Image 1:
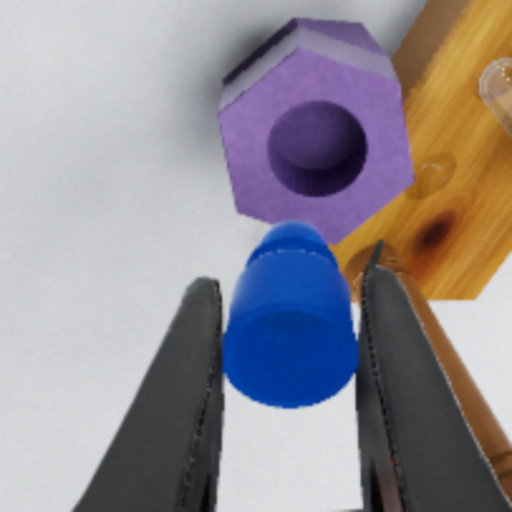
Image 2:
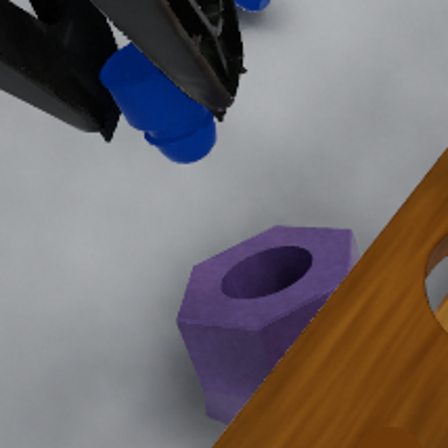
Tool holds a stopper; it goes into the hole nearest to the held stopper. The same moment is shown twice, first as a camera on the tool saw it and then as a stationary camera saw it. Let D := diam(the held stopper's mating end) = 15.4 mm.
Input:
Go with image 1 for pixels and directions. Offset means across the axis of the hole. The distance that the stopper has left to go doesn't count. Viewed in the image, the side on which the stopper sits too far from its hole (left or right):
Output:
Left

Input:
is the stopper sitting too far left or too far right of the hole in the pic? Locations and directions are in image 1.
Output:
too far left

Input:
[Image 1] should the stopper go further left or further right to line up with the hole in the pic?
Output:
further right

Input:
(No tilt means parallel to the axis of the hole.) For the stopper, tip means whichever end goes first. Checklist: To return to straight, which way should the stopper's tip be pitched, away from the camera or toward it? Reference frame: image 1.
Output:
The tip should be pitched 11.9° away from the camera.

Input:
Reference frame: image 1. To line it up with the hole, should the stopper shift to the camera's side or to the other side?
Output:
the camera's side
